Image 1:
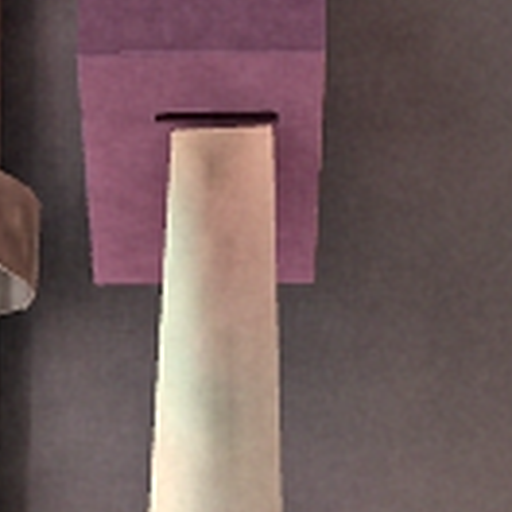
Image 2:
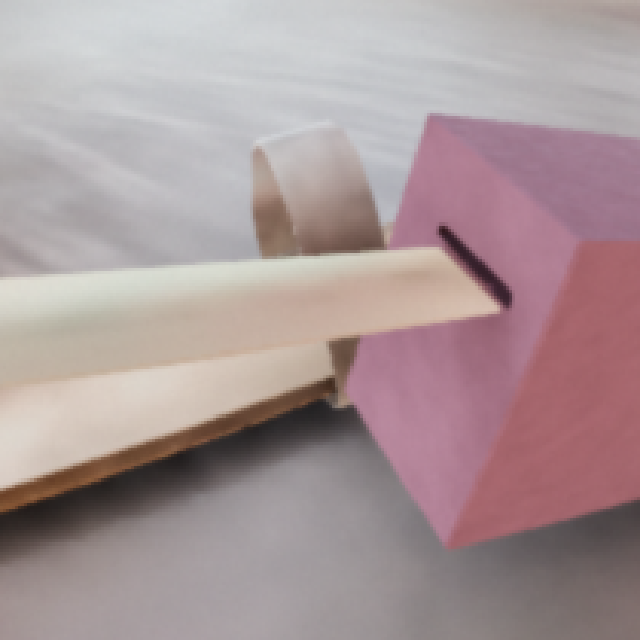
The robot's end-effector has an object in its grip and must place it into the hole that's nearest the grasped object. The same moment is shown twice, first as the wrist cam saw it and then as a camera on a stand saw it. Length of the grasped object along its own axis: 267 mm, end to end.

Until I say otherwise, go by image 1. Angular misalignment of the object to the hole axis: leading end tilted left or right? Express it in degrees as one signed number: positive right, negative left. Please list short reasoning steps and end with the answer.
Leading end at [222, 128]
30 mm back along its center line: [220, 343]
If it were straight, that would be at [219, 329]
The difference has a component of 1.3 px right
At about 8.74 px/mm, that's 1.3 / 8.74 = 0.1 mm
Its tail end leans asin(0.1 / 30) = 0° that way
Answer: 0
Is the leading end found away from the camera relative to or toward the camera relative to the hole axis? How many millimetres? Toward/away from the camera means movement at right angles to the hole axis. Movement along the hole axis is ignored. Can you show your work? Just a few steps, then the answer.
Image 1: leading end at [222, 128], hole at [216, 116]
Image 2: leading end at [468, 277], hole at [473, 261]
Let g be the gap along the axis, d the offset away from image 1's camera, and s the offset to the right in image 1
s ≈ 0.7 mm
In image 1 it looks 1.4 mm out along the axis: 0.73 g + 0.69 d = 1.4
In image 2 it looks 1.6 mm across the axis (down is positive): 0.84 d + 0.54 s = 1.6
Solving: g = 0.5 mm, d = 1.5 mm
Answer: 1.5 mm away
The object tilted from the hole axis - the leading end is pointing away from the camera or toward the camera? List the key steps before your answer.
If it were straight, the object would be seen about 47° from end-on
It's seen about 52° from end-on
Its tail end leans 52 - 47 = 5° away from the camera, so its leading end points toward the camera
Answer: toward
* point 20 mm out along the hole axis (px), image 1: [215, 248]
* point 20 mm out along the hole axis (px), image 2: [294, 263]
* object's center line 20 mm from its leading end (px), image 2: [285, 298]
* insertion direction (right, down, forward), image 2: [0.86, 0.00, 0.51]
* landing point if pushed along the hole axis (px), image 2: [472, 277]
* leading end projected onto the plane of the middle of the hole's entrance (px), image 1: [222, 125]
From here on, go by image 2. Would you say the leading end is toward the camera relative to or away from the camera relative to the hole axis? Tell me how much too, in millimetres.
0.3 mm away
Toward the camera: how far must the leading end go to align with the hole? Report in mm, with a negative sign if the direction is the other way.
0.3
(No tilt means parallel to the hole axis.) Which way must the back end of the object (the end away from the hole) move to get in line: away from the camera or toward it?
Toward it
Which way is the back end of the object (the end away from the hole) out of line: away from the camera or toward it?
Away from the camera
